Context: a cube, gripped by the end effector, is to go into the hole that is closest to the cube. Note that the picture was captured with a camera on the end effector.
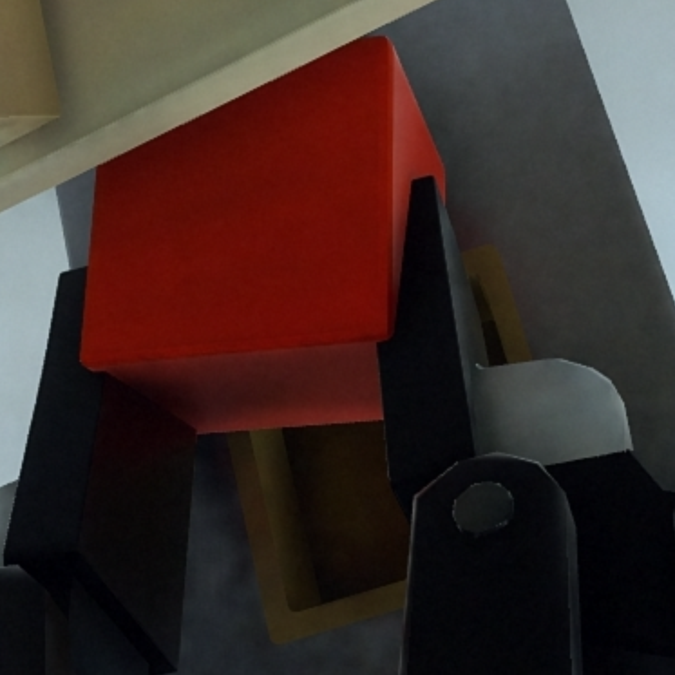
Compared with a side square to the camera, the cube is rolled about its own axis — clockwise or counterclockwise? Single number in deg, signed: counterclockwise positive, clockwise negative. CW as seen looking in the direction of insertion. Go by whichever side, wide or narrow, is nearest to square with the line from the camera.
-36
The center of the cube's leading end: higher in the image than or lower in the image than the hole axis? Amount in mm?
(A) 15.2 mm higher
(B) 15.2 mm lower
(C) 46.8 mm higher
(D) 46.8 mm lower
A
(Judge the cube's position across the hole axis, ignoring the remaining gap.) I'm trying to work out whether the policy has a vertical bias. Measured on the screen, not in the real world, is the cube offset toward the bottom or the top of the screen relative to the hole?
Top
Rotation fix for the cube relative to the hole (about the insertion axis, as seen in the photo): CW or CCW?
CCW
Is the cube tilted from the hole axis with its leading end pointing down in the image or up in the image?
Down
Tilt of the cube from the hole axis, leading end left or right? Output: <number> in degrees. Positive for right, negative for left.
2
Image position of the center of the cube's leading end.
(319, 299)
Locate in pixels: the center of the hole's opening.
(387, 438)
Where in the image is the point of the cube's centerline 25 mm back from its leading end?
(247, 205)
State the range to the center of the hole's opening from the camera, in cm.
14.2 cm
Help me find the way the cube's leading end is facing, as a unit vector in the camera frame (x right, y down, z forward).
[0.25, 0.32, 0.91]
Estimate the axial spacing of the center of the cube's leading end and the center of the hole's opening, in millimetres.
5.1 mm
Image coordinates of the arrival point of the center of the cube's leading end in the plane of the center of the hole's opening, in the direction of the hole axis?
(330, 313)
